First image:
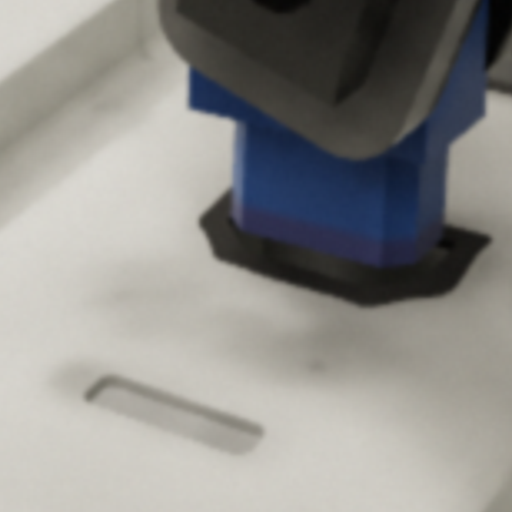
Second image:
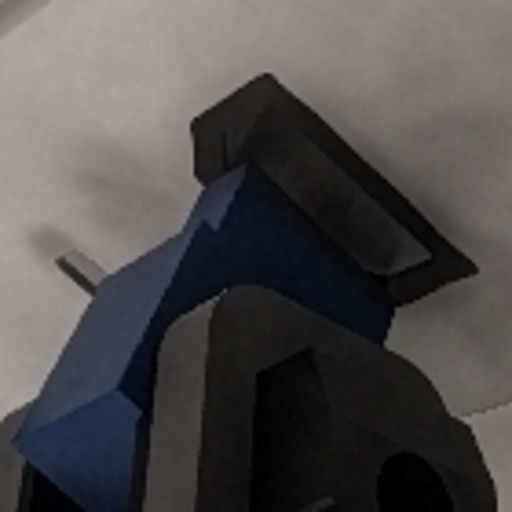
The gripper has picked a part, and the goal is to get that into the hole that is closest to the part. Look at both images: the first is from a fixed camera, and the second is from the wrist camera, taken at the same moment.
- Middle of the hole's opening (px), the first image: (328, 240)
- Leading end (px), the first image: (330, 231)
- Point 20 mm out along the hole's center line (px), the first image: (332, 24)
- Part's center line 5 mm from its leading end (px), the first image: (332, 175)
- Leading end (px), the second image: (292, 250)
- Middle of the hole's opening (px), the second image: (312, 202)
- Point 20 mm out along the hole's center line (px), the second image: (217, 405)
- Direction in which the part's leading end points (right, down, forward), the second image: [0.32, -0.57, 0.76]
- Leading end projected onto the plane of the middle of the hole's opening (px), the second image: (304, 225)
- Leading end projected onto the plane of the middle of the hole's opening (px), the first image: (330, 259)

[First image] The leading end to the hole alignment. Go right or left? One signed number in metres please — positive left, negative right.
0.0002

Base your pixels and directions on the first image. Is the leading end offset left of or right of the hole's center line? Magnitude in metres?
0.0002 m right

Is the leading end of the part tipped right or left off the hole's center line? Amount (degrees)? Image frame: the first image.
0.8° left

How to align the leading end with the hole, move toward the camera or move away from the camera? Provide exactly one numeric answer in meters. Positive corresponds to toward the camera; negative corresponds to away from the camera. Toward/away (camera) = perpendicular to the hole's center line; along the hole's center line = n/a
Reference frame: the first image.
-0.0030

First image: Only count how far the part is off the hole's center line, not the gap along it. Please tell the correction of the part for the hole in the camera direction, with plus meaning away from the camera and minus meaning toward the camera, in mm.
+3.0 mm

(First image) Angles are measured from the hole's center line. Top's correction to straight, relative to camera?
6.6° toward the camera.

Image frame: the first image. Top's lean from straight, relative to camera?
6.6° away from the camera.

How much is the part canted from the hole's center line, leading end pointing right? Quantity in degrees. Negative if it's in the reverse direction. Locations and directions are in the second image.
-0.9
